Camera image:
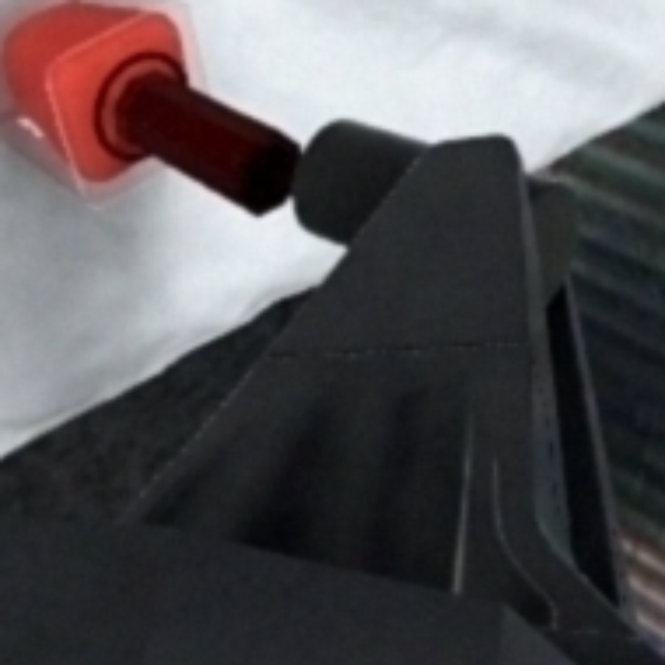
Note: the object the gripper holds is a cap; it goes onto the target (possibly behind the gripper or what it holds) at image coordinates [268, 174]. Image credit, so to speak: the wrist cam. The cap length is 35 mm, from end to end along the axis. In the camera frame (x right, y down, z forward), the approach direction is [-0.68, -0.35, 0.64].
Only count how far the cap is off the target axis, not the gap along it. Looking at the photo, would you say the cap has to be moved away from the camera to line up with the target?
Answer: No
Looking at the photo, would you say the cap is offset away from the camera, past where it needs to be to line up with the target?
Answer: Yes
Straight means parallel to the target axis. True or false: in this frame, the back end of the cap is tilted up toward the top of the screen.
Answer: True
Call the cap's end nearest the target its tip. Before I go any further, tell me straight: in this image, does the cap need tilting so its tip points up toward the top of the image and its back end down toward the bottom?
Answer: Yes
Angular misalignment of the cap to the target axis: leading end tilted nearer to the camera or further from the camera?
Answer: nearer
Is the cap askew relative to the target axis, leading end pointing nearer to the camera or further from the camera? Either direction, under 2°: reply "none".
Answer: nearer
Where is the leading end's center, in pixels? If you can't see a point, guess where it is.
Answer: (332, 177)
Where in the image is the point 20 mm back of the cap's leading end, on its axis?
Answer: (449, 217)
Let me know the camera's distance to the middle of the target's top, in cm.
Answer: 15.7 cm
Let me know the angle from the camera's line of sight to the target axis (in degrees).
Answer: 45°
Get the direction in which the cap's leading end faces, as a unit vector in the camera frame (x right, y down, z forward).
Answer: [-0.76, -0.27, 0.59]
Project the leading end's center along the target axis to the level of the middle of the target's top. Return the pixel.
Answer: (302, 162)
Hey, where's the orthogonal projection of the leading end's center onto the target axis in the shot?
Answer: (298, 190)
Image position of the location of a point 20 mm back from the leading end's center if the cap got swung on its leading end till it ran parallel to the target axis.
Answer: (438, 230)
